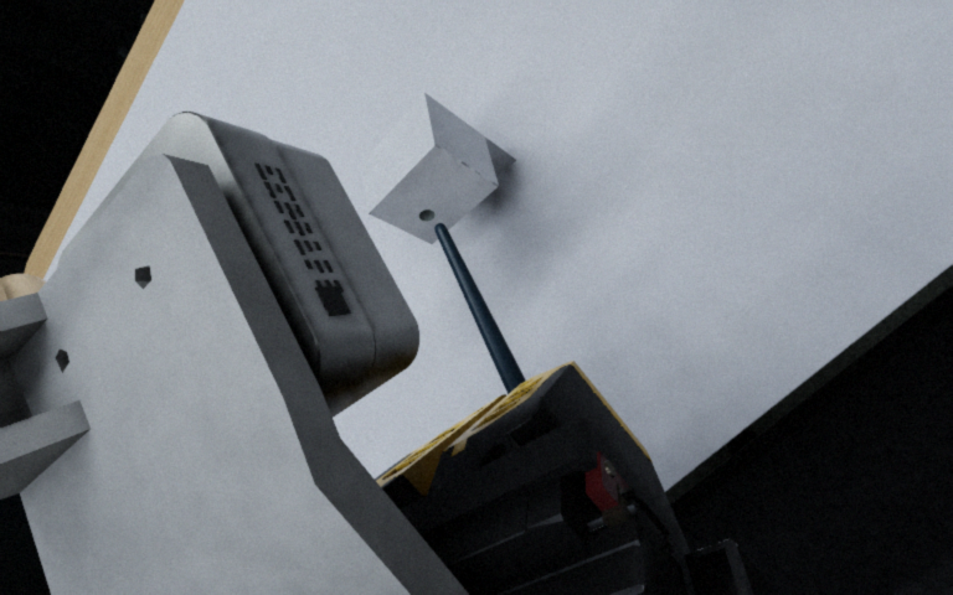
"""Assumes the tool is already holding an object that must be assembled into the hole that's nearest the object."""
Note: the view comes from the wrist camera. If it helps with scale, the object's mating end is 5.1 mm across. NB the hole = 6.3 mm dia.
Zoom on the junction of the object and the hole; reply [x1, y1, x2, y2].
[360, 180, 490, 310]
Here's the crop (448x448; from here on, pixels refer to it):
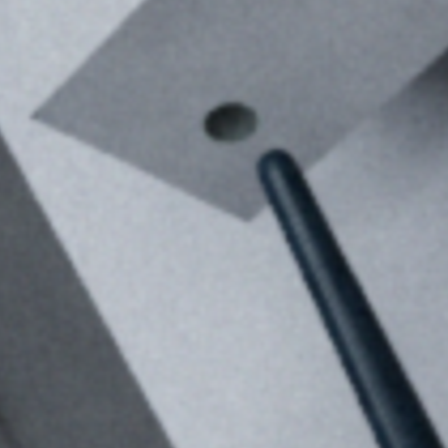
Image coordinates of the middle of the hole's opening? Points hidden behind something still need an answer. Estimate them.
(231, 123)
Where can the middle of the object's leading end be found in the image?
(269, 154)
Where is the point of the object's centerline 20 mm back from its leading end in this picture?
(342, 304)
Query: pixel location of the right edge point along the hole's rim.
(258, 118)
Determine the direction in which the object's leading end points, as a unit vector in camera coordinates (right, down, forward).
[-0.41, -0.84, 0.36]
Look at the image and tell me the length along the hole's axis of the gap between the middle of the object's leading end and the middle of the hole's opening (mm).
9.2
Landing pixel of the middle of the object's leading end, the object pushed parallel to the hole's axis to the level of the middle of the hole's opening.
(259, 95)
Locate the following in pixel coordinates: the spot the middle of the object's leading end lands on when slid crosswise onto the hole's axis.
(240, 182)
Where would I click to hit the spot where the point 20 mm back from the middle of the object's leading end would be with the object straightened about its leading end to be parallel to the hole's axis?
(295, 295)
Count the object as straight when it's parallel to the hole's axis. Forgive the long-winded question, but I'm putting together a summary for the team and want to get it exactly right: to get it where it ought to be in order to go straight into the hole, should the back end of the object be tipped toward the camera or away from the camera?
Toward
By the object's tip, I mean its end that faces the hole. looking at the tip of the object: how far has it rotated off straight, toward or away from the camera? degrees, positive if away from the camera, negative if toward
-12.0°
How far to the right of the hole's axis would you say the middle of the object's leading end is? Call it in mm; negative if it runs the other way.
3.7
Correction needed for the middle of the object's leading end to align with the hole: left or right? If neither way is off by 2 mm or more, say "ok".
Left
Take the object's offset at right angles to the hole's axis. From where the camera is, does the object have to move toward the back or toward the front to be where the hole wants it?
back
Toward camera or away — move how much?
3.6 mm away from the camera.
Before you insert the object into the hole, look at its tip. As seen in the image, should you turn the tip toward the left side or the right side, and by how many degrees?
The right side, 13.8 degrees
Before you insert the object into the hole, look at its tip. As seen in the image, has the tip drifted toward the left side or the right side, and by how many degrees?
The left side, 13.8 degrees
